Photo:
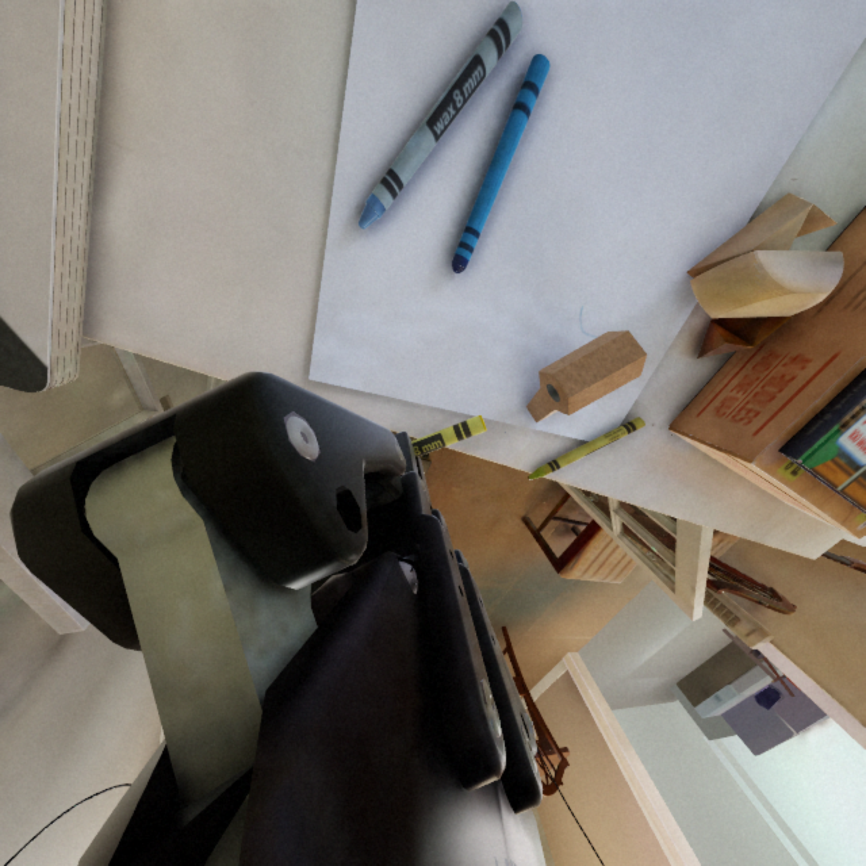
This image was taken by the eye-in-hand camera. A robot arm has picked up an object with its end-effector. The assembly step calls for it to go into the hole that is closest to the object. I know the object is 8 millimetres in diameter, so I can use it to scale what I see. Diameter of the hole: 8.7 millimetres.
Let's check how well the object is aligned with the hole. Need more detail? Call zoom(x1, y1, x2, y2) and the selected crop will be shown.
zoom(390, 270, 600, 480)
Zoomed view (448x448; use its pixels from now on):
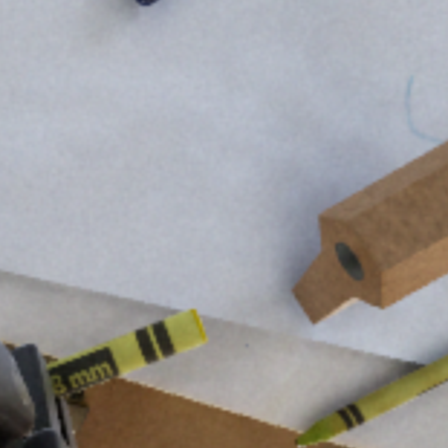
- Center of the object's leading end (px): [201, 324]
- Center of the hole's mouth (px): [349, 261]
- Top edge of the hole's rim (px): [338, 244]
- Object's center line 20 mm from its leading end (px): [114, 358]
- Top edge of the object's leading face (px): [194, 307]
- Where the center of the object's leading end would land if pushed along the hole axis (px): [353, 239]
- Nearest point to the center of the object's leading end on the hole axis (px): [206, 341]

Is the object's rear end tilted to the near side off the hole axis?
No

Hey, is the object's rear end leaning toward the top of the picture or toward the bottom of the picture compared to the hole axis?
Up

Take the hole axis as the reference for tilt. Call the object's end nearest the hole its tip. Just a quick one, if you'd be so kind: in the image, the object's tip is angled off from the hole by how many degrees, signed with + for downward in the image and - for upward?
+9°

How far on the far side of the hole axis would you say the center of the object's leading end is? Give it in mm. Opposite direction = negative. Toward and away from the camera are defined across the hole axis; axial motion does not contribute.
-8

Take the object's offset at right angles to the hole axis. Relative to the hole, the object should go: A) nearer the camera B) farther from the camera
B
